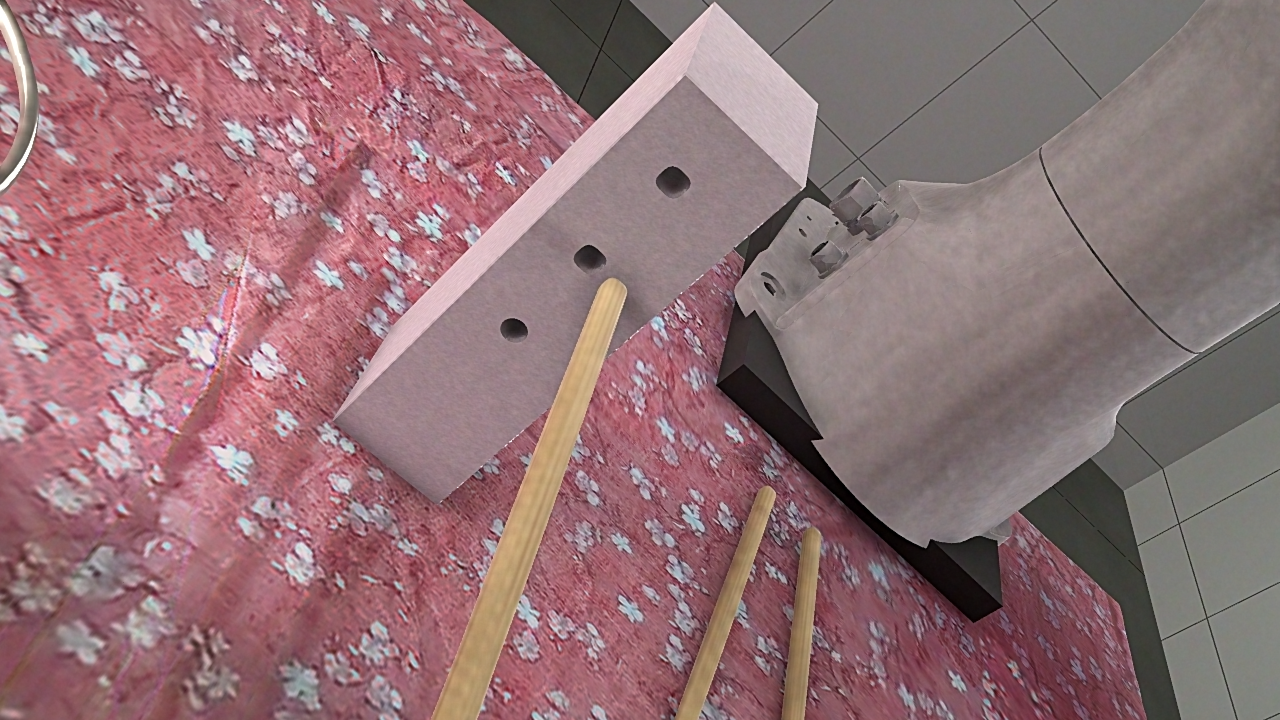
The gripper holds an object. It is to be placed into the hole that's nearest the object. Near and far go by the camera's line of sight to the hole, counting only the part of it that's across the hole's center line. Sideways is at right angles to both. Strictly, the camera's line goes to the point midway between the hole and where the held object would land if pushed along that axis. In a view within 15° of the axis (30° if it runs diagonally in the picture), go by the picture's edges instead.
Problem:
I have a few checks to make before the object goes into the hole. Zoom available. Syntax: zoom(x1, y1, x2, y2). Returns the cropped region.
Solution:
zoom(540, 210, 670, 340)
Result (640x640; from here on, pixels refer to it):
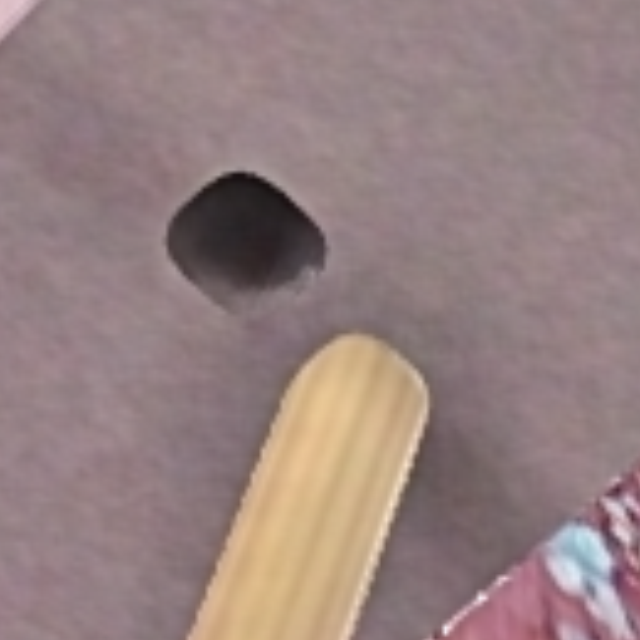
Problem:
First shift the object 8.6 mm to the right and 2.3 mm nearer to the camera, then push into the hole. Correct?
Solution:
No. That move goes the wrong way. Move the object 8.6 mm to the left and 2.3 mm nearer to the camera. Then guide it straight in.
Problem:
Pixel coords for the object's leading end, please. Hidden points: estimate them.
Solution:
[367, 378]
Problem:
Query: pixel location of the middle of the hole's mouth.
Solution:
[246, 245]
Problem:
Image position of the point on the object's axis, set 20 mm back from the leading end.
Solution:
[297, 565]
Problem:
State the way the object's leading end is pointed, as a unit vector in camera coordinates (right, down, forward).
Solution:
[0.16, -0.52, 0.84]
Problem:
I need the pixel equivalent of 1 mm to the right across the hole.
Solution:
18.9
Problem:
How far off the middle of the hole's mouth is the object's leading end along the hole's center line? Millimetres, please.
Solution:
4.0 mm
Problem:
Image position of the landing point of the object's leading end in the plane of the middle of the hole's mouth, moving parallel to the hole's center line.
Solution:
[380, 342]
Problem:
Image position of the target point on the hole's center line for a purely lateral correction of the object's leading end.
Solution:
[230, 280]
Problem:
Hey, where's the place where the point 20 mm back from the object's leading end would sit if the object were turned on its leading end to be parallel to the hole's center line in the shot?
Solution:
[293, 568]
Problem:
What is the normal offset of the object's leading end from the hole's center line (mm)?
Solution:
8.9 mm
